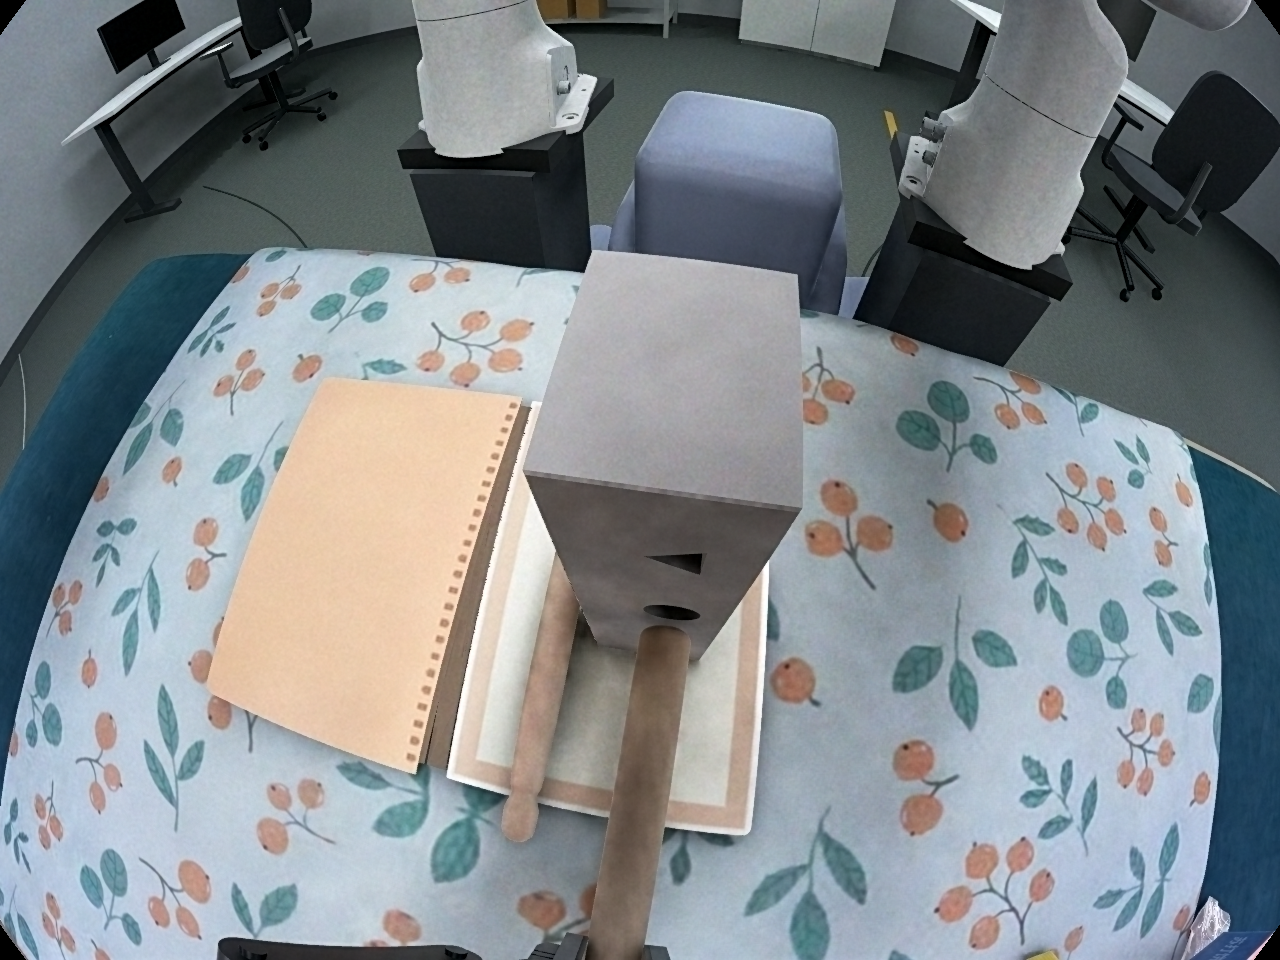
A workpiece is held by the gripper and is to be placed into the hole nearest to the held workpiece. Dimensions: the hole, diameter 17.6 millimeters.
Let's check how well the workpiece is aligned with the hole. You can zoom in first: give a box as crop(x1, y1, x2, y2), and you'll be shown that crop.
crop(540, 530, 800, 790)
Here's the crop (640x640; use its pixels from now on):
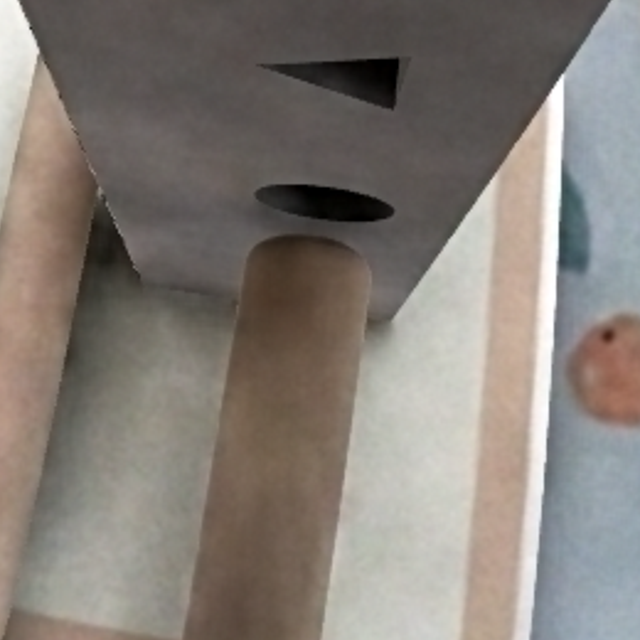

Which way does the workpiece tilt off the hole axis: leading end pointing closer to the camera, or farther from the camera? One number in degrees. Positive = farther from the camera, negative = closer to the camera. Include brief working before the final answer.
If it were straight, the workpiece would be seen about 78° from end-on
It's seen about 73° from end-on
Its back end leans 78 - 73 = 5° closer to the camera, so its leading end points farther from the camera
Final answer: 5

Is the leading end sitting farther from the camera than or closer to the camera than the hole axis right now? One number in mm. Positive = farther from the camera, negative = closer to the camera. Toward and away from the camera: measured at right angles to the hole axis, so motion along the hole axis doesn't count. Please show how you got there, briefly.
Leading end at (312, 240), hole at (324, 204)
Gap along the axis ≈ 2.6 mm
Pushed straight in, it lands at (314, 221)
Its miss has a component of 18.1 px farther from the camera
Scale that way ≈ 1.76 px/mm
Offset = 18.1 / 1.76 = 10.3 mm
Final answer: 10.3

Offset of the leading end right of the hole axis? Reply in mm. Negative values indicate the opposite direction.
-0.9
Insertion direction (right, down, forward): [0.15, -0.88, 0.45]
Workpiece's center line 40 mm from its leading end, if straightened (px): (266, 541)
